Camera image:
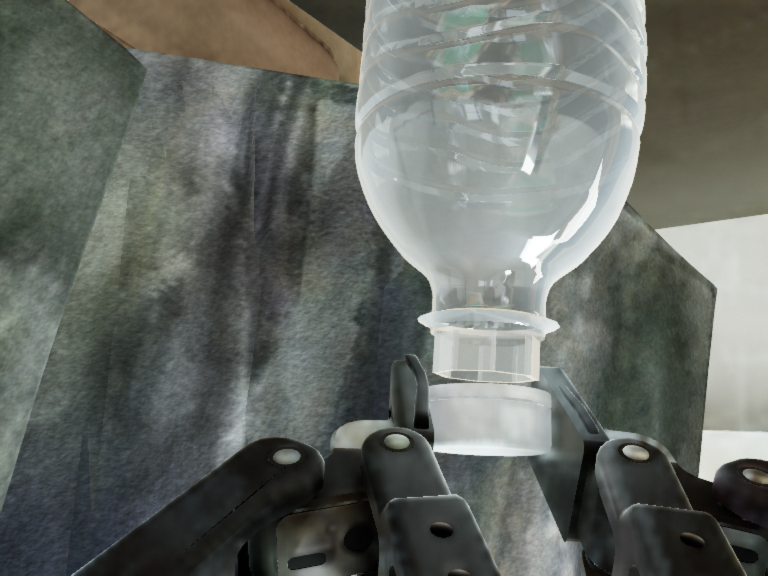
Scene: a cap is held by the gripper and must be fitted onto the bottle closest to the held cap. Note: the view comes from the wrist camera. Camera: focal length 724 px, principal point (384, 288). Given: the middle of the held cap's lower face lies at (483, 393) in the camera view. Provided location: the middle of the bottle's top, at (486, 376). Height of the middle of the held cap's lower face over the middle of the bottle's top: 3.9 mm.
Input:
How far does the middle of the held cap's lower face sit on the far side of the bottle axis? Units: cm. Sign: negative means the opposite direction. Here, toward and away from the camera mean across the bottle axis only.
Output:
-0.17
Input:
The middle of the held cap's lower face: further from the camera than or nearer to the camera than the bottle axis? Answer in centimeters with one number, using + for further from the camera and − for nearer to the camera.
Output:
-0.17
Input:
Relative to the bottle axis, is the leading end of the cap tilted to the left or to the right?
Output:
Left
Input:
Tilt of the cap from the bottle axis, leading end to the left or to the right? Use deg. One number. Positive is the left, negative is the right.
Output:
+2
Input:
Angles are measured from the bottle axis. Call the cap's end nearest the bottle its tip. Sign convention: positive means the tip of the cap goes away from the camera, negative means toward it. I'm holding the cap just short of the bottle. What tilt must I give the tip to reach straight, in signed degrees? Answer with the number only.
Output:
-3
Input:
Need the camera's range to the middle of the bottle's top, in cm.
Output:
16.2 cm
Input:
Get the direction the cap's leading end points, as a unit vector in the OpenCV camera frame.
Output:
[0.05, -0.96, 0.29]
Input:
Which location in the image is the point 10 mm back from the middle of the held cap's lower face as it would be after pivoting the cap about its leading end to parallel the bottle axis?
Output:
(481, 440)
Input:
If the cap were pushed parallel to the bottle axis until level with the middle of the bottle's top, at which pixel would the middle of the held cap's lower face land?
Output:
(484, 375)
